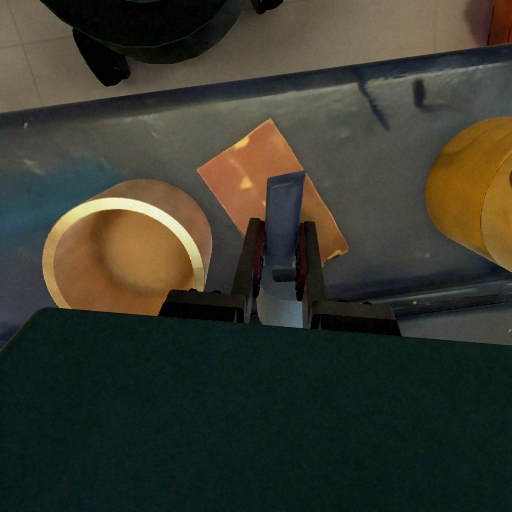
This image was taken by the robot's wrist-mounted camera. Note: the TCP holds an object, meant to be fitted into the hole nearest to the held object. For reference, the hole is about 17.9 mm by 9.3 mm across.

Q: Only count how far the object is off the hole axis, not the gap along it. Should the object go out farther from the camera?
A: Yes
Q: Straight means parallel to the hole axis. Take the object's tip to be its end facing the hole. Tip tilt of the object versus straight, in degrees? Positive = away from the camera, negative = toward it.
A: -10°
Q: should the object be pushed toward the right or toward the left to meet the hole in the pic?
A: toward the right
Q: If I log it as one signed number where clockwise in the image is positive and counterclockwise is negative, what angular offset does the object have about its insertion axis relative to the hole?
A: 8°
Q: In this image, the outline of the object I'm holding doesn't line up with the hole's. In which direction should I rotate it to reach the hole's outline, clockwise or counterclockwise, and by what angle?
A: Counterclockwise, 8°.
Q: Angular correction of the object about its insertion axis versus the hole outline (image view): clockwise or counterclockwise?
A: counterclockwise
